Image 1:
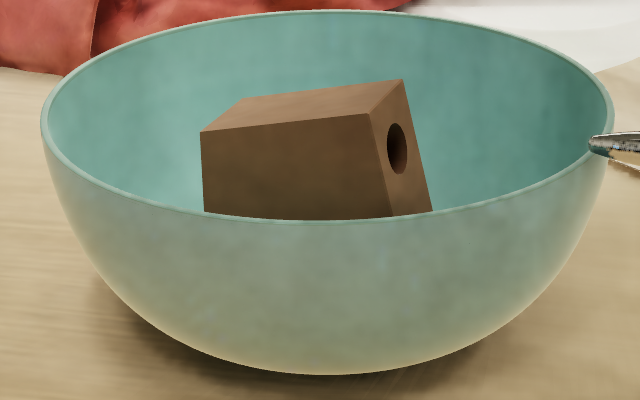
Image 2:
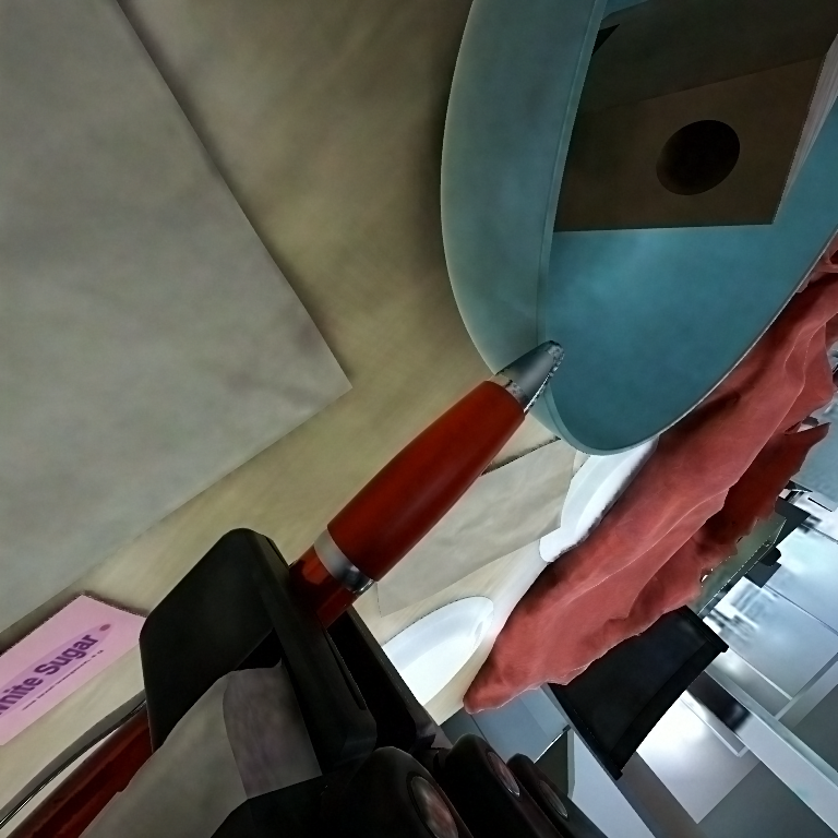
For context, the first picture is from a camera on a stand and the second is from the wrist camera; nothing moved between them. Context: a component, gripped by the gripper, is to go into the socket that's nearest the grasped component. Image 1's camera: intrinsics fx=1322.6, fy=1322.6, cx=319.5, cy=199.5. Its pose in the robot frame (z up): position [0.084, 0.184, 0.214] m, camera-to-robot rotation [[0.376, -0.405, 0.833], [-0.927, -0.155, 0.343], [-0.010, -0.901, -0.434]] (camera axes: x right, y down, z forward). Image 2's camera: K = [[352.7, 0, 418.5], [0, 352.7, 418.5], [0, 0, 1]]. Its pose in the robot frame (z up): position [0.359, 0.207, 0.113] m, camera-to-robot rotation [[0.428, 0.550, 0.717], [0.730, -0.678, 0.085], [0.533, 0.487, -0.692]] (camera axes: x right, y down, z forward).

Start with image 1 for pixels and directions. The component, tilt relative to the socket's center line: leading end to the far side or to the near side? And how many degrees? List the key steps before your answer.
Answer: If it were straight, the component would be seen about 76° from end-on
It's seen about 77° from end-on
Its back end leans 77 - 76 = 1° to the far side, so its leading end points to the near side
Answer: 1 degree to the near side
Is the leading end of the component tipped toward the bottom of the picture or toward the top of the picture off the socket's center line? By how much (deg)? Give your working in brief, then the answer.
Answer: Leading end at (589, 143)
10 mm back along its center line: (627, 147)
If it were straight, that would be at (626, 140)
The difference has a component of 7.1 px toward the bottom of the picture
At about 3.79 px/mm, that's 7.1 / 3.79 = 1.9 mm
Its back end leans asin(1.9 / 10) = 11° that way, so its leading end points toward the top of the picture
Answer: 11 degrees up
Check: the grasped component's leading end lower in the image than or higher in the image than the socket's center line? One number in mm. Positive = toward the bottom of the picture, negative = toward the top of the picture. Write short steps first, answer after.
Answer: Leading end at (589, 143), socket at (397, 148)
Gap along the axis ≈ 53.7 mm
Pushed straight in, it lands at (403, 160)
Its miss has a component of 12.4 px toward the bottom of the picture
Scale that way ≈ 3.53 px/mm
Offset = 12.4 / 3.53 = 3.5 mm
Answer: +3.5
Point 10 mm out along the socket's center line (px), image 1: (430, 145)
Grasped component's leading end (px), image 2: (556, 347)
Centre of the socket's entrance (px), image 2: (694, 160)
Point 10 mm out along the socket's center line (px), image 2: (676, 189)
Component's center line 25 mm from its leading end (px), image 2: (465, 438)
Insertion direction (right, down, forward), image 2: [0.58, -0.78, 0.25]
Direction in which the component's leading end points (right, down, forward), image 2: [0.71, -0.69, 0.16]
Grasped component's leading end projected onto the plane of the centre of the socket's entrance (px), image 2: (668, 176)
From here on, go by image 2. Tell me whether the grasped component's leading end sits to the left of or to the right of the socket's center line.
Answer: Left
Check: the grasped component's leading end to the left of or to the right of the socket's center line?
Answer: Left
